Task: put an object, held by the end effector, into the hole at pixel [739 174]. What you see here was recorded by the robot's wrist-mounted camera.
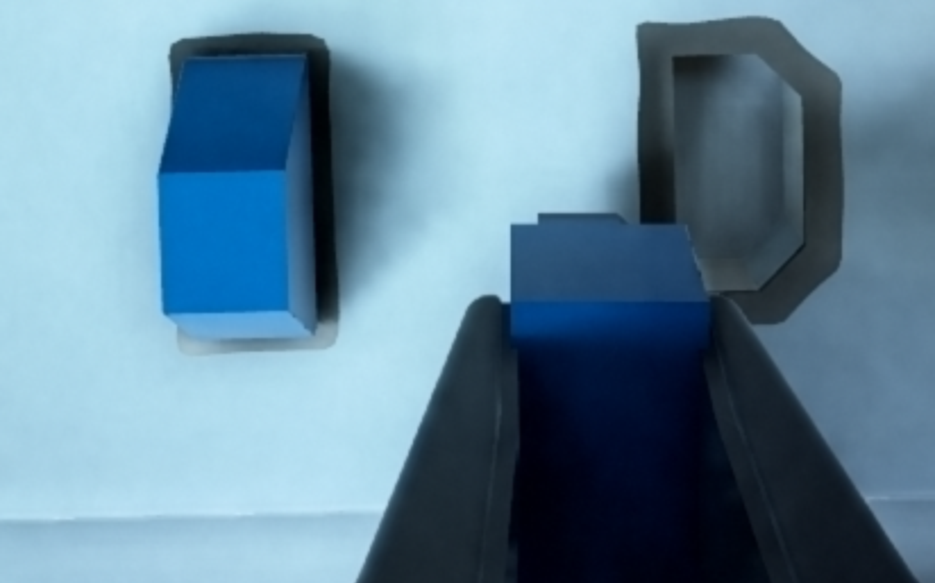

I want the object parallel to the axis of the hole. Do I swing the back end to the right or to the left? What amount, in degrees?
Right, 0.6 degrees
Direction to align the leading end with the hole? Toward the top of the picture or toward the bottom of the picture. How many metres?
Up, 0.009 m
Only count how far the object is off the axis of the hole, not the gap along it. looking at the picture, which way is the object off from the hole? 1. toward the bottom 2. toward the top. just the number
1
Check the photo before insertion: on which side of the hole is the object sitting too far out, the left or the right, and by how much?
The left, 12 mm
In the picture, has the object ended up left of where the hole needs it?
Yes
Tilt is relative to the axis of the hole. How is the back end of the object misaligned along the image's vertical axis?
Tilted down
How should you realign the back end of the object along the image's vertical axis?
Tilt it up
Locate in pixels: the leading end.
[591, 324]
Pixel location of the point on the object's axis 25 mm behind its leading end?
[607, 460]
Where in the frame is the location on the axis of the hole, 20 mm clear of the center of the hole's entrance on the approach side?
[776, 231]
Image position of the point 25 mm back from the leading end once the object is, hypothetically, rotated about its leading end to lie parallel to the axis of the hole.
[611, 432]
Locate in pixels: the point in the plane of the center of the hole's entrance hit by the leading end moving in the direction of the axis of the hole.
[585, 294]
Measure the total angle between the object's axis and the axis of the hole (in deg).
4.0 degrees
